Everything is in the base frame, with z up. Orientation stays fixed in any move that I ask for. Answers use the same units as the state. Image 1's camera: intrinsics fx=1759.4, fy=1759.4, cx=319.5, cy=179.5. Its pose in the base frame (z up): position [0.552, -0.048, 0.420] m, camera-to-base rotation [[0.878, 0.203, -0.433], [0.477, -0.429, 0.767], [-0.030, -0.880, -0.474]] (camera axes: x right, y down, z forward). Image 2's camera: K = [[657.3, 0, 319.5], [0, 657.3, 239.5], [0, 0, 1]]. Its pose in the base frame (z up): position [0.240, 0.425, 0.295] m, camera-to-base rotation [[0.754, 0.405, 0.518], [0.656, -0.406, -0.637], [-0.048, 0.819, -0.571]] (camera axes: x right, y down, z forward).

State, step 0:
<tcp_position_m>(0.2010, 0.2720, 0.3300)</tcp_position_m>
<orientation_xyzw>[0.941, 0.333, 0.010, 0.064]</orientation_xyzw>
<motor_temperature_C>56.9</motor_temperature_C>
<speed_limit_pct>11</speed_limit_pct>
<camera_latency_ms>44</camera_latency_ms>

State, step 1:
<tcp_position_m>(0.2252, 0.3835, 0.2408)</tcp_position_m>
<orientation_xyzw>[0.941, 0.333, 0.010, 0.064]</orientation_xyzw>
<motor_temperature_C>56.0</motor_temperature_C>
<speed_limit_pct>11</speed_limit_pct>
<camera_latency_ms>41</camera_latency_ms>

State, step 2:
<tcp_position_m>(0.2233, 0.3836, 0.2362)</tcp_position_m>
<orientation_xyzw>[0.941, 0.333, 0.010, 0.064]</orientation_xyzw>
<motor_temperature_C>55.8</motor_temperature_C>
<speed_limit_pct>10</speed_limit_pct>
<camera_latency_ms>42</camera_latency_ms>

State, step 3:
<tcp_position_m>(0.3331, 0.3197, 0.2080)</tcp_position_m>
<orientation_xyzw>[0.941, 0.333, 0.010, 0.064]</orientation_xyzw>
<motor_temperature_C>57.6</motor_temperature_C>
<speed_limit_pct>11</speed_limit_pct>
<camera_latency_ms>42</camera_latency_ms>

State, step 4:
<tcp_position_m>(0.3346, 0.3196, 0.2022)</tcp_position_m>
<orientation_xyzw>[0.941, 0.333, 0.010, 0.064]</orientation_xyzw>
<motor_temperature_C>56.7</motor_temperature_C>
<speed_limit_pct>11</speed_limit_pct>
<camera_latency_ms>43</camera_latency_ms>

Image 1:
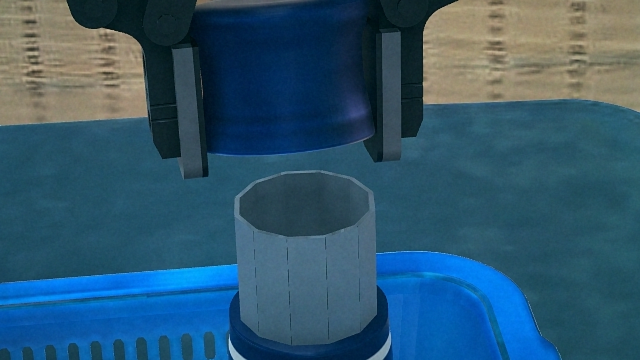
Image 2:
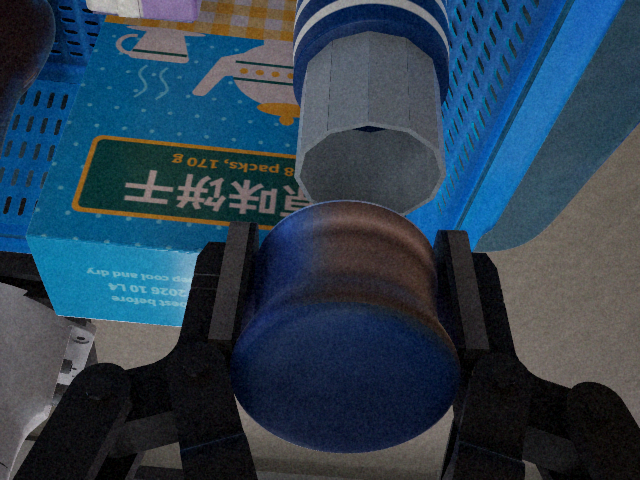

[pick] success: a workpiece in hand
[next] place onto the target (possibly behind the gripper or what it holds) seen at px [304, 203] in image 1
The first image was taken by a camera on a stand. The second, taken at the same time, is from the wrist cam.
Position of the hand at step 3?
(0.3331, 0.3197, 0.2080)

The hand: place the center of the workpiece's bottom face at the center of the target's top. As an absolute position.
(0.3324, 0.3306, 0.1765)

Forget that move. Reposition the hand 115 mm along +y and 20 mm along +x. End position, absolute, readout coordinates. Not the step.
(0.3546, 0.4346, 0.2022)
